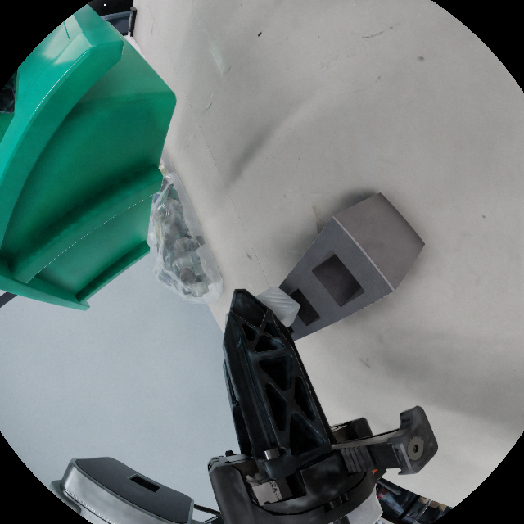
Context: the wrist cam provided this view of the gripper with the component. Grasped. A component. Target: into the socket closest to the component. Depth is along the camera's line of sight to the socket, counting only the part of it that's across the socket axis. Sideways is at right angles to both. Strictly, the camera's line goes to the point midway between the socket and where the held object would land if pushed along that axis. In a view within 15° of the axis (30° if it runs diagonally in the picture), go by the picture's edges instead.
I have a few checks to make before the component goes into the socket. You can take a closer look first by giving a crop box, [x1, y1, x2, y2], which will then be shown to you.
[230, 250, 330, 350]
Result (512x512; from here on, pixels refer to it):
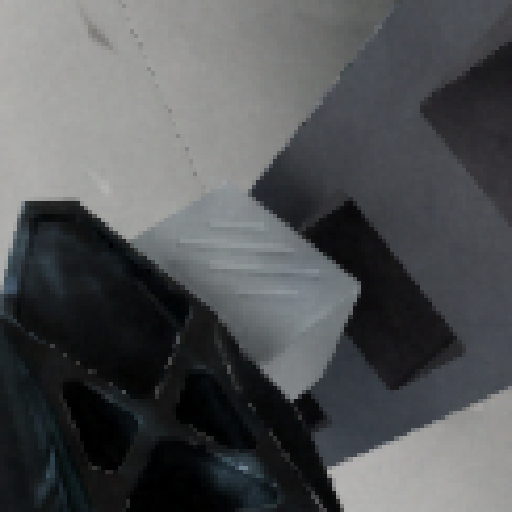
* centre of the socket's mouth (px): (368, 296)
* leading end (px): (278, 279)
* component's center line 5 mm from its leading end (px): (248, 300)
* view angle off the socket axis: 60°
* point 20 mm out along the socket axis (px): (226, 401)
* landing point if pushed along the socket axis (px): (304, 260)
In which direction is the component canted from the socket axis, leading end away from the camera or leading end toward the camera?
away
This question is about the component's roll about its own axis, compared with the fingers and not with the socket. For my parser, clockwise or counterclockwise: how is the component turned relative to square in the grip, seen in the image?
counterclockwise
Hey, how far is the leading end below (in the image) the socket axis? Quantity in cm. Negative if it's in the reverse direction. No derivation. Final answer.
-0.73
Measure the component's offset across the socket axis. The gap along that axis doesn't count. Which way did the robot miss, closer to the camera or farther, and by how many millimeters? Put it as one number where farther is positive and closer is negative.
+6.8 mm
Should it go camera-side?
Yes.
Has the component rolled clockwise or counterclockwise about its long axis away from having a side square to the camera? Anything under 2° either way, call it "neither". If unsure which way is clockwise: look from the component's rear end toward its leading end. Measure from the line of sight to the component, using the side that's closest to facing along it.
counterclockwise
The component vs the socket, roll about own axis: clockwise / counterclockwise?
counterclockwise
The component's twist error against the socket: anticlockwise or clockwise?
The twist error is anticlockwise.
